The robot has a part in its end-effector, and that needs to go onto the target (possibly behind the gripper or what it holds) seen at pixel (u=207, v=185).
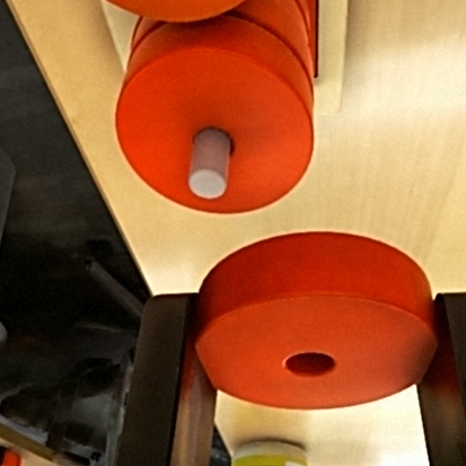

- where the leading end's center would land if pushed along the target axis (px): [309, 202]

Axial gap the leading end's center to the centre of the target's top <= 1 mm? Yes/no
no
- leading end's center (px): [312, 308]

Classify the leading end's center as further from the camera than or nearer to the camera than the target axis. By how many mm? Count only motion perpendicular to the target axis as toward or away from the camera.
3 mm further

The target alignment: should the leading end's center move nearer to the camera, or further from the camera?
nearer
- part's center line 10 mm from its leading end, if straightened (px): [313, 364]

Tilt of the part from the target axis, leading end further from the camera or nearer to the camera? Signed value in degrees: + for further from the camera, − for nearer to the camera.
+1
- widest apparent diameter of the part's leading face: 234 px
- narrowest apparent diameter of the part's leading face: 132 px

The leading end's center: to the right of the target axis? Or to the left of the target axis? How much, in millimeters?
19 mm right

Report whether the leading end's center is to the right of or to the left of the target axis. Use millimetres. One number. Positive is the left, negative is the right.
-19
